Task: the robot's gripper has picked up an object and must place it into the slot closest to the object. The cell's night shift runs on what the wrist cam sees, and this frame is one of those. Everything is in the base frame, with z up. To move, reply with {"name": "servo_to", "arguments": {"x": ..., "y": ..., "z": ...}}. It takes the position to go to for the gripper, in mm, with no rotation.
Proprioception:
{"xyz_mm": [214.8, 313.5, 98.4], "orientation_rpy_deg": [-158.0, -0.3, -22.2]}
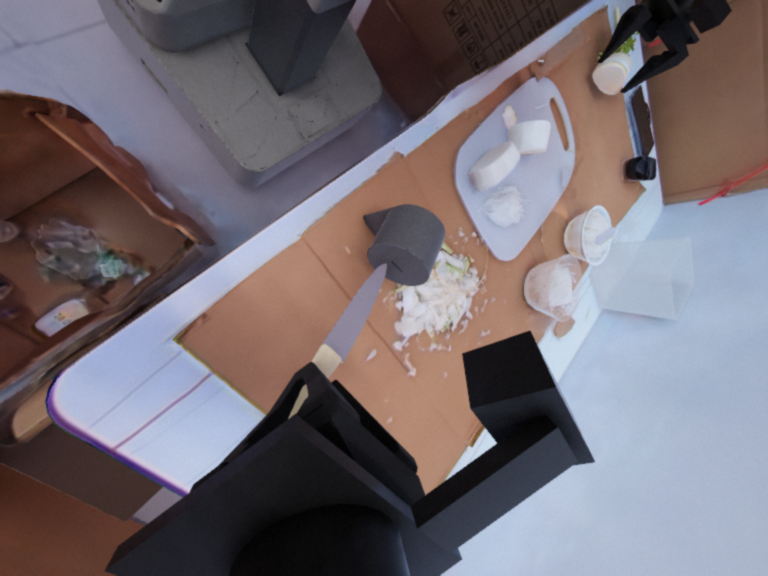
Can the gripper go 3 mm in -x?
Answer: {"name": "servo_to", "arguments": {"x": 211.8, "y": 313.5, "z": 98.4}}
